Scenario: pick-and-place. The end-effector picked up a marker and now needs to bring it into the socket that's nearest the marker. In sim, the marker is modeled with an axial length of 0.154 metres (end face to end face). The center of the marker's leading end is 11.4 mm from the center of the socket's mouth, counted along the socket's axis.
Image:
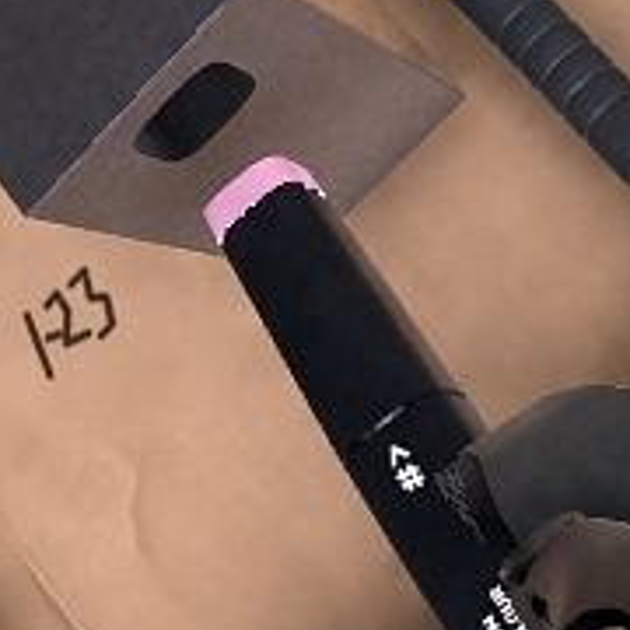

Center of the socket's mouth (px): [195, 113]
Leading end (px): [253, 188]
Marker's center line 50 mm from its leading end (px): [465, 524]
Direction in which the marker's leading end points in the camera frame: [-0.52, -0.81, 0.27]
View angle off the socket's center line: 63.1 deg
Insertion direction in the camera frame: [-0.63, -0.75, 0.20]
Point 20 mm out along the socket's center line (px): [291, 228]
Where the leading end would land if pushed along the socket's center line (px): [201, 125]
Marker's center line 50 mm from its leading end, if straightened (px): [511, 499]
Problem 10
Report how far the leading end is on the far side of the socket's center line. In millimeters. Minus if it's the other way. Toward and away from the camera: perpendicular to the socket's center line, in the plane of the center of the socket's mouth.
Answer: 3.5
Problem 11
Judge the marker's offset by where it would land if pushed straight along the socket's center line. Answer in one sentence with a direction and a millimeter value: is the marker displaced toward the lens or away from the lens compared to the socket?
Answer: It is displaced 3.5 mm away from the lens.
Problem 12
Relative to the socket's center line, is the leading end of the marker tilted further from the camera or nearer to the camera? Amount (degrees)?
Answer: Further, 4.1 deg
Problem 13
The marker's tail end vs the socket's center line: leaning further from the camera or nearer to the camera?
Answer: Nearer
